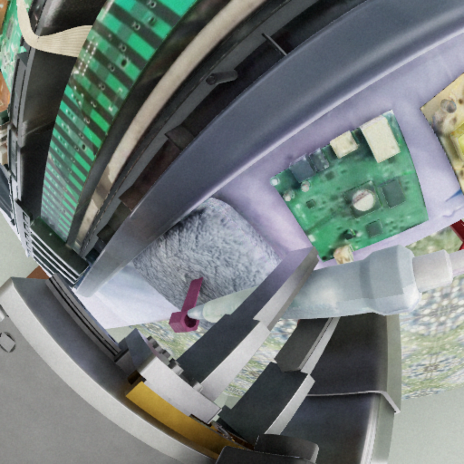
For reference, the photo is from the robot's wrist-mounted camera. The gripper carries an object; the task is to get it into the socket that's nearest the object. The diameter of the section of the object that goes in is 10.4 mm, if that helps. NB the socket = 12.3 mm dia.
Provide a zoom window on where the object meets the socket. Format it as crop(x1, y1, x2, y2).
crop(160, 260, 260, 360)
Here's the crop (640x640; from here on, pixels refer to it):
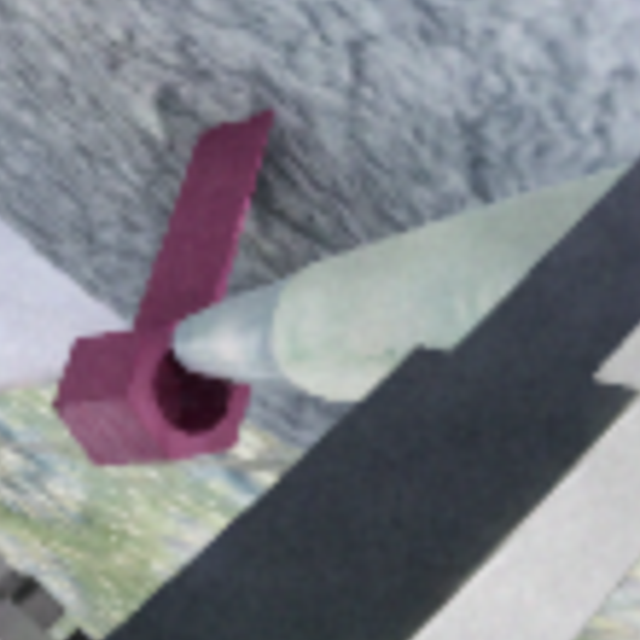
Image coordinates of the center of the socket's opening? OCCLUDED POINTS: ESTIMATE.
(192, 388)
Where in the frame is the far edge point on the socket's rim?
(229, 382)
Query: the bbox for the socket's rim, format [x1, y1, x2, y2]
[153, 343, 230, 434]
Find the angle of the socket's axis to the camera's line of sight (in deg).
35°
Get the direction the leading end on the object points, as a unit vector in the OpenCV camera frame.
[-0.59, 0.32, 0.74]
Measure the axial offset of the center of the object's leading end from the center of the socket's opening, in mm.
1 mm
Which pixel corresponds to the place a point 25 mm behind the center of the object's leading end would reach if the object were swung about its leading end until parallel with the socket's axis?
(317, 321)
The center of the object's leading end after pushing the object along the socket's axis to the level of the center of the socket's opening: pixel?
(195, 344)
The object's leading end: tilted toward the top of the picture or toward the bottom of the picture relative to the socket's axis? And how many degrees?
Up, 3°
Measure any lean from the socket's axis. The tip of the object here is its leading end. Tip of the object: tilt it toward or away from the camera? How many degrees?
Toward, 9°
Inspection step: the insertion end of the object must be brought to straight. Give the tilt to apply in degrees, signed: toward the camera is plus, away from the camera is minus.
9°
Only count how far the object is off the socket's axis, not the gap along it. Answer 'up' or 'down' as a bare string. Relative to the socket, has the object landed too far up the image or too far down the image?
up
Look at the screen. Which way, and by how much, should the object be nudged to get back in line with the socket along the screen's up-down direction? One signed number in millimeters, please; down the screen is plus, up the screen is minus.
+6 mm
